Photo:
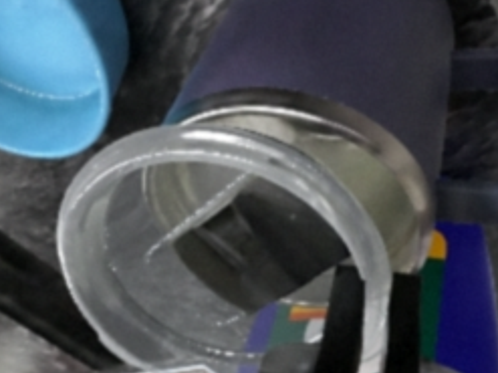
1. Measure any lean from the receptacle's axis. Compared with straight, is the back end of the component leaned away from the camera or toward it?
Toward the camera
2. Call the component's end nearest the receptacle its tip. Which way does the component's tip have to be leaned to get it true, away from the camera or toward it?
Toward
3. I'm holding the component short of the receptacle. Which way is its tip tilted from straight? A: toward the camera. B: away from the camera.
B
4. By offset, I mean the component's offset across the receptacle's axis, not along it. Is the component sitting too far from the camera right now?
No
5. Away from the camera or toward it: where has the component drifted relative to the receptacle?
Toward it
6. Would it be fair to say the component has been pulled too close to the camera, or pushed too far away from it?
pulled
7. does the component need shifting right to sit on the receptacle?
yes
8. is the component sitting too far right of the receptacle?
no
